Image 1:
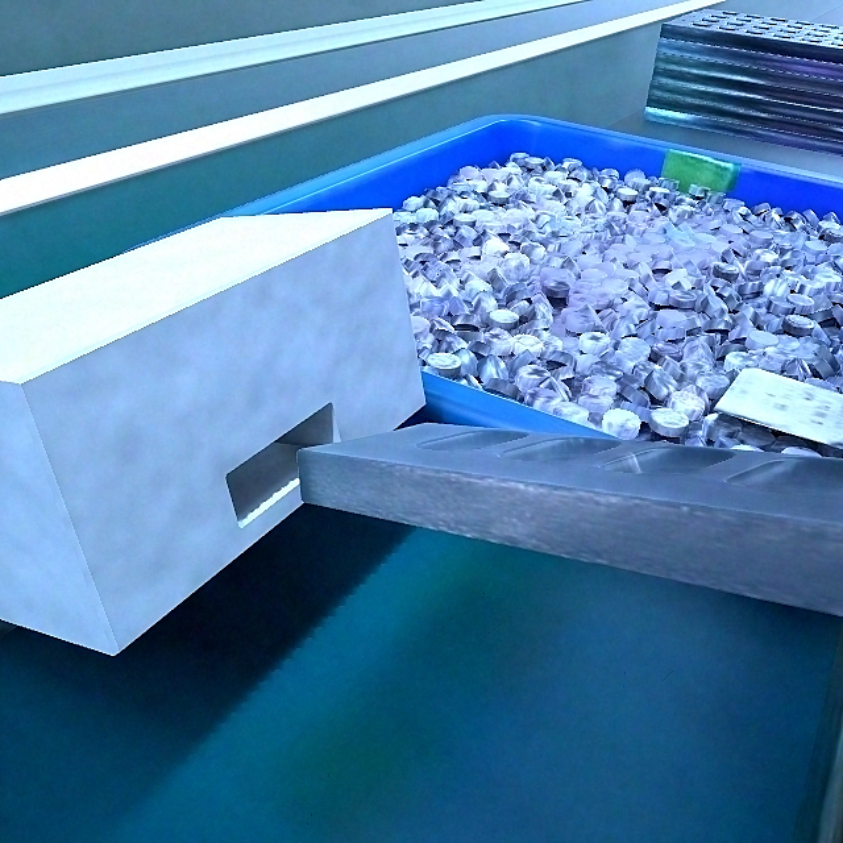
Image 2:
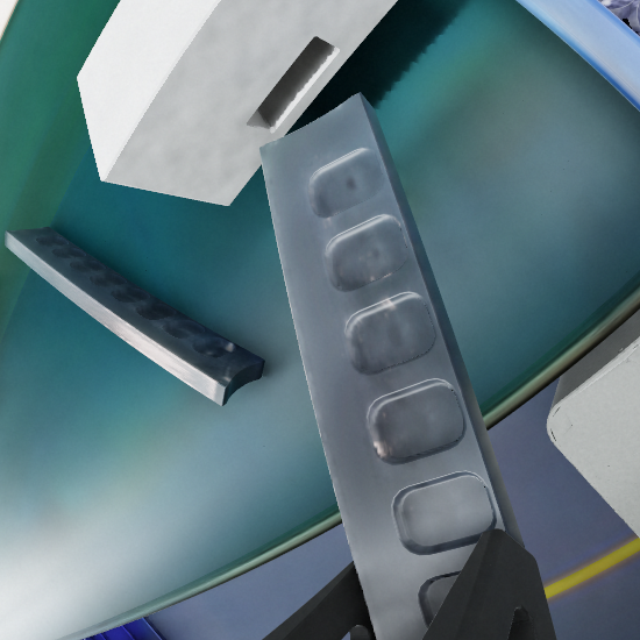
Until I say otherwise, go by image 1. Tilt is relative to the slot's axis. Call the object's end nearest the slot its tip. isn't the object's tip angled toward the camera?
no

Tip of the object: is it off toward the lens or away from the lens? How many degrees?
Away from the lens, 15°

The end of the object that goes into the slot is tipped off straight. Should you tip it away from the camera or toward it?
toward

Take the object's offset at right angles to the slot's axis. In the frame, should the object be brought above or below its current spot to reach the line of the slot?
Below

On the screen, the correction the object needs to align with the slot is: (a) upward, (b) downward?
(b) downward

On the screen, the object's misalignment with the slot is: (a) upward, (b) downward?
(a) upward

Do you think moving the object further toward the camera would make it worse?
Yes

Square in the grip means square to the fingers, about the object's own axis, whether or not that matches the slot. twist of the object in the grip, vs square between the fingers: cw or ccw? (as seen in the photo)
cw

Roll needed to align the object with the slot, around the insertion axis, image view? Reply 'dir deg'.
ccw 15
